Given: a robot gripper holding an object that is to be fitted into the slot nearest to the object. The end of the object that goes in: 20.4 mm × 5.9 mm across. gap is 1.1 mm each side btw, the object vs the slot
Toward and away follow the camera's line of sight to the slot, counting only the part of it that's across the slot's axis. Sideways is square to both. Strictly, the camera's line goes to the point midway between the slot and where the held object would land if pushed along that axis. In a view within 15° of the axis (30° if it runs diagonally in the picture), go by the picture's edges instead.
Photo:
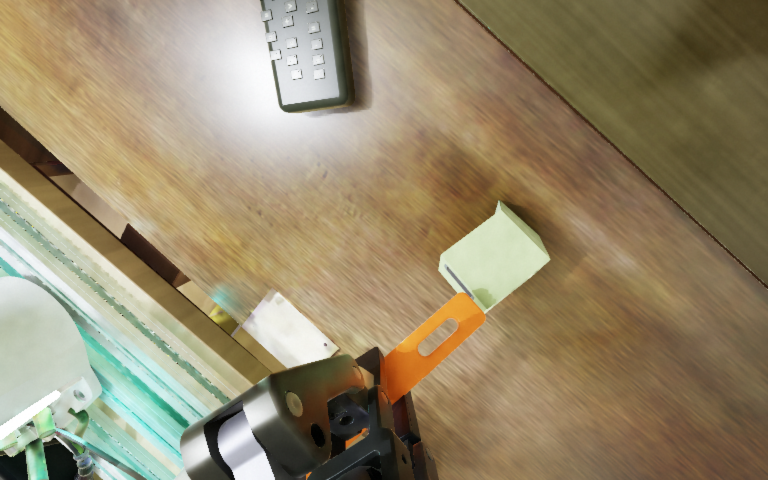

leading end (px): [474, 303]
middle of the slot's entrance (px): [458, 281]
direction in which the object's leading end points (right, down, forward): [0.77, -0.60, 0.23]
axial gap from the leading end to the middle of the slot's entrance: 5.6 mm
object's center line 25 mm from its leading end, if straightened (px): [438, 332]
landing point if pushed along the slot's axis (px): [482, 297]

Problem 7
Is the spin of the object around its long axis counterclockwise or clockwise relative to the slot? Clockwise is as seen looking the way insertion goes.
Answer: clockwise

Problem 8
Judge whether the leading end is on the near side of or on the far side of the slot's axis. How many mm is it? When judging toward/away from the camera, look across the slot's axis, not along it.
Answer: Unclear from this view: probably between 29.0 mm to the near side and 18.0 mm to the near side. I'd look again from closer, or from another side.

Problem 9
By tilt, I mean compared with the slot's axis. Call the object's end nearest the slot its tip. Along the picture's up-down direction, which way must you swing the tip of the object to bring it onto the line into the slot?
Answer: Downward

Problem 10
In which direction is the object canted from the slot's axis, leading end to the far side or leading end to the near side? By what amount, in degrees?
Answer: 5 degrees to the far side

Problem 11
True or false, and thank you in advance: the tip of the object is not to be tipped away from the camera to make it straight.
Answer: True

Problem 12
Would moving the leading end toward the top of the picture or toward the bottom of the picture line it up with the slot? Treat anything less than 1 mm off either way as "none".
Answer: up

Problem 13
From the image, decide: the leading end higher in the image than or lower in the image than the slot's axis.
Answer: lower
